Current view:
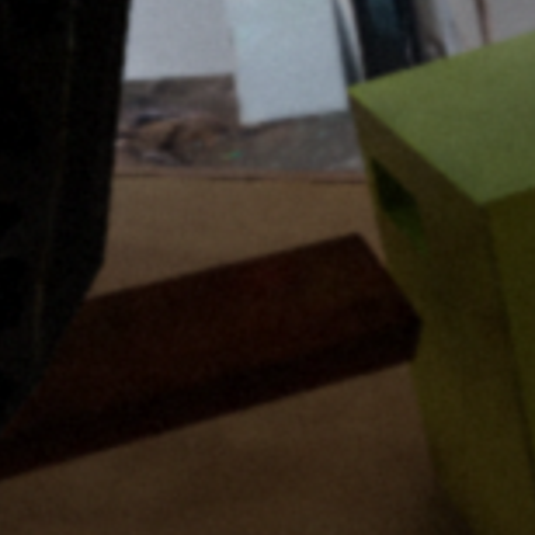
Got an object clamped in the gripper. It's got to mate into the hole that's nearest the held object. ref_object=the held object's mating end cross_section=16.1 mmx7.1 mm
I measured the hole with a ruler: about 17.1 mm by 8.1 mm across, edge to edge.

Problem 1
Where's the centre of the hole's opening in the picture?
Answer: [397, 204]
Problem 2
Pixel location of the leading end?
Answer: [385, 294]
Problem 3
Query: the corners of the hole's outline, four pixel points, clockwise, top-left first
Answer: [368, 152], [416, 199], [429, 262], [381, 209]
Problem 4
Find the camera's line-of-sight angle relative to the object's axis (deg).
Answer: 64.6
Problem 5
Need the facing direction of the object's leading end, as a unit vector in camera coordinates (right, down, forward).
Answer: [0.93, -0.19, 0.33]
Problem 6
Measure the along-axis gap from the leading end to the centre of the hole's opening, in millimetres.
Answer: 5.0
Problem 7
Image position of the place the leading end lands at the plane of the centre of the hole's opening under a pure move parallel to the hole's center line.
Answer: [424, 281]
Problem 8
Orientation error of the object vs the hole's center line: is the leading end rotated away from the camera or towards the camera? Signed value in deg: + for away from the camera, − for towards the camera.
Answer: +14.1
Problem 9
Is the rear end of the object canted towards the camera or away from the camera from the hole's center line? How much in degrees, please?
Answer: 14.1° towards
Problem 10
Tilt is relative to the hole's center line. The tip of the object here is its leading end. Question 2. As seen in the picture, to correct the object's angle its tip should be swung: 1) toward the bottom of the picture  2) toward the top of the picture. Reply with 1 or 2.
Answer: 2
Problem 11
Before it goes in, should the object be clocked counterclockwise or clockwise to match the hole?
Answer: counterclockwise
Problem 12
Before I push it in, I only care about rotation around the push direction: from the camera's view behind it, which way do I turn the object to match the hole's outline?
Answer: Counterclockwise
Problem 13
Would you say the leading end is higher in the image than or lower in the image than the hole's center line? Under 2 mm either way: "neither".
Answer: lower
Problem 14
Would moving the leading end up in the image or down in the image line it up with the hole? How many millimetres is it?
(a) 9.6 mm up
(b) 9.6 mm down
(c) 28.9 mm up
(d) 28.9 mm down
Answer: a
